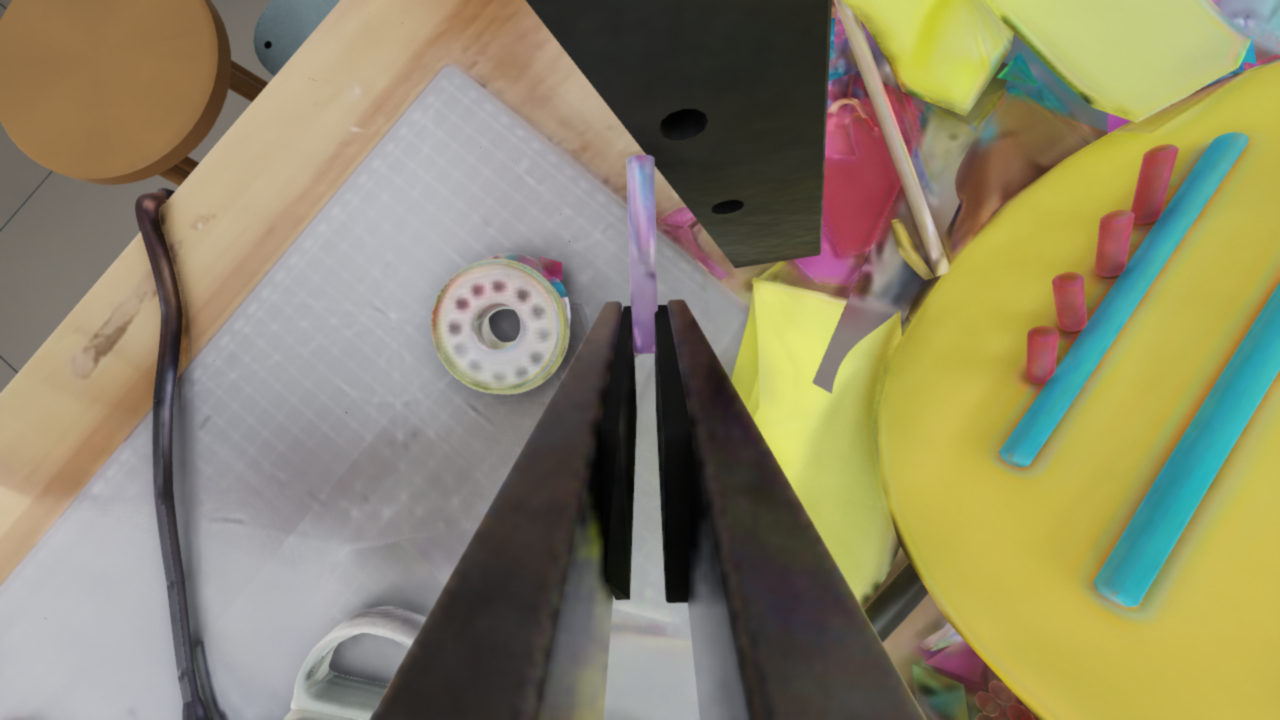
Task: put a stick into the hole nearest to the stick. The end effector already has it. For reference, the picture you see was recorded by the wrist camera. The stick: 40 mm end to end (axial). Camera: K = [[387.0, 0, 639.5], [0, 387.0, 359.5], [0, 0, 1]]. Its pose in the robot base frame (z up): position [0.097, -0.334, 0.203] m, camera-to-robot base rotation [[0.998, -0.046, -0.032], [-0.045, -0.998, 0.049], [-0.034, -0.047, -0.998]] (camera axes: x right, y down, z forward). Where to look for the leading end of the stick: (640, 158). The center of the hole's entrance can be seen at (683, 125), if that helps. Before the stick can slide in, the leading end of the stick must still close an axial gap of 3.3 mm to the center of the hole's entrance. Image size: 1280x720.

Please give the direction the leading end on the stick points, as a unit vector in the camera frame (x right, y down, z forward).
[-0.03, -0.99, -0.14]
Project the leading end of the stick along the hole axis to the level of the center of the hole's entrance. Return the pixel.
(639, 143)
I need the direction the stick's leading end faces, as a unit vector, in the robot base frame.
[0.02, 0.98, 0.19]
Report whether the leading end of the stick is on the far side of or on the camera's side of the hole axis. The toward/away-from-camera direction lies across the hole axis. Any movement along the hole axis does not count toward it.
far side
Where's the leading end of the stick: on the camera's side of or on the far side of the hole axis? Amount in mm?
far side, 4.4 mm
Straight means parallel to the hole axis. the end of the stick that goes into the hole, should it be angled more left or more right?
left
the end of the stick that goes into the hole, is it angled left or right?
right
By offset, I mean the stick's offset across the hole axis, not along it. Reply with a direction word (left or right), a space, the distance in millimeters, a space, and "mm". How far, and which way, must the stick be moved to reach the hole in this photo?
right 8.9 mm
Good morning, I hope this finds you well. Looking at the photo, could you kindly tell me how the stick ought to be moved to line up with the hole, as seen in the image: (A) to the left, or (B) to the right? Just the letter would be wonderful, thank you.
B
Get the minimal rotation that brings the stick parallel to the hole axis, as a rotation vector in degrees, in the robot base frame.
[-11, 0, 1]
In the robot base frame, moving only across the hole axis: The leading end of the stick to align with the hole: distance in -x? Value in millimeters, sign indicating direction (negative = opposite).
-8.7
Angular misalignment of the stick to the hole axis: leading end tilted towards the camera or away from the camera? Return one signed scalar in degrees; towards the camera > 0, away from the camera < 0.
11
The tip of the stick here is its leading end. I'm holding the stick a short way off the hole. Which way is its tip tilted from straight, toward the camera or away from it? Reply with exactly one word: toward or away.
toward
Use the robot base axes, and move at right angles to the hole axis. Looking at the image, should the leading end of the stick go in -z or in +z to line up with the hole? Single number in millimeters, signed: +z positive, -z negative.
4.8
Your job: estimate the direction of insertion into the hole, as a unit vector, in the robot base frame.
[0.00, 1.00, 0.00]
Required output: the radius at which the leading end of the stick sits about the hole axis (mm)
9.9 mm
